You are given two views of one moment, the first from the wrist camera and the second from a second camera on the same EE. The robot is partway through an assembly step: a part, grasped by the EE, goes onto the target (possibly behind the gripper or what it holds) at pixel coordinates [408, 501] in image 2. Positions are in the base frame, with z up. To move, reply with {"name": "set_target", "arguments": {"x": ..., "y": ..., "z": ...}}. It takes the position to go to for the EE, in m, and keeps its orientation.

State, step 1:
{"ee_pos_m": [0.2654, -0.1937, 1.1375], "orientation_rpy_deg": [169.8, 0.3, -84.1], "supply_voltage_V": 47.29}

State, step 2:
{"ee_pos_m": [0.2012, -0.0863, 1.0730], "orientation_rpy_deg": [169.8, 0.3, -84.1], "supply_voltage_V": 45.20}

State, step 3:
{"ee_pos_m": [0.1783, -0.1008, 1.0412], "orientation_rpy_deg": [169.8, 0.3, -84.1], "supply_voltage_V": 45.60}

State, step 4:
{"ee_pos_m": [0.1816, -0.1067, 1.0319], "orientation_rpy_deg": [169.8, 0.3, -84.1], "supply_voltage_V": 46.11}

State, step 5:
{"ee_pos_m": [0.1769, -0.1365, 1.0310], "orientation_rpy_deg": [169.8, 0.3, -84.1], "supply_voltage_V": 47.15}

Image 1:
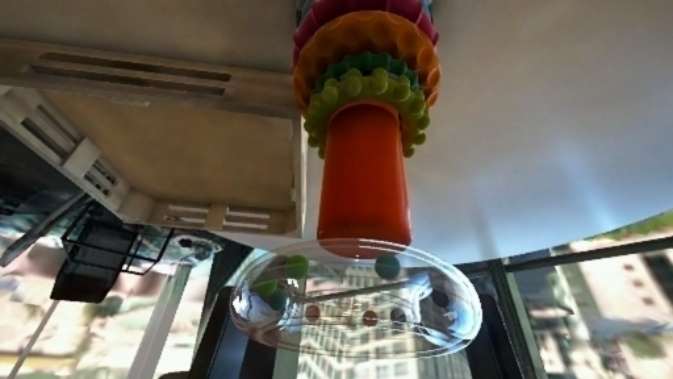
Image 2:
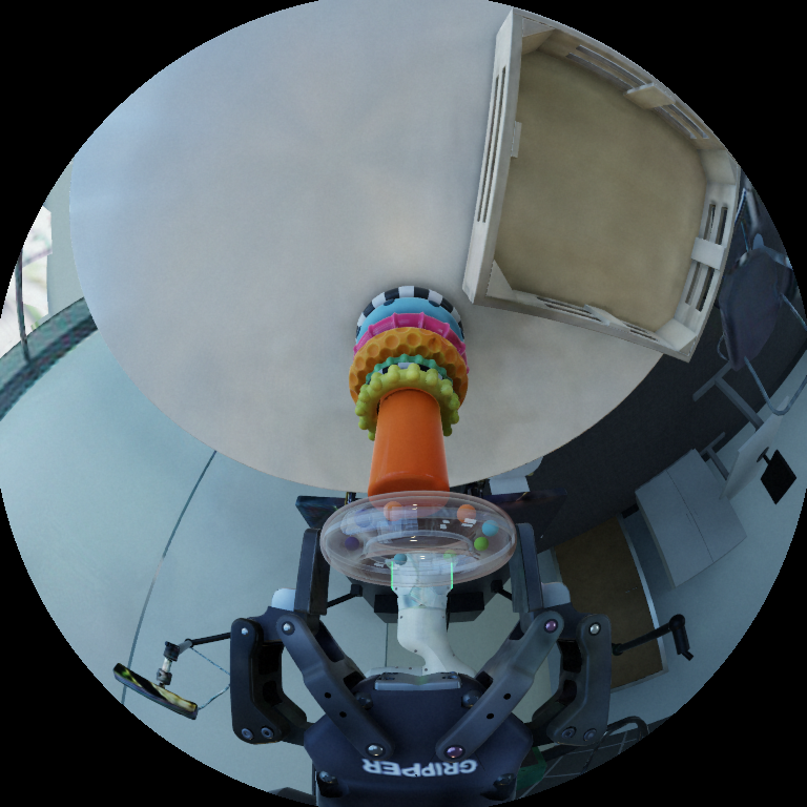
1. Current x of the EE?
0.1769

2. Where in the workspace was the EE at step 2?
[0.2012, -0.0863, 1.0730]

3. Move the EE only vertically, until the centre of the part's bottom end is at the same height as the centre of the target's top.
{"name": "set_target", "arguments": {"x": 0.1769, "y": -0.1365, "z": 1.0165}}

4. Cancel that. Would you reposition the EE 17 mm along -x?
{"name": "set_target", "arguments": {"x": 0.1599, "y": -0.1365, "z": 1.0310}}
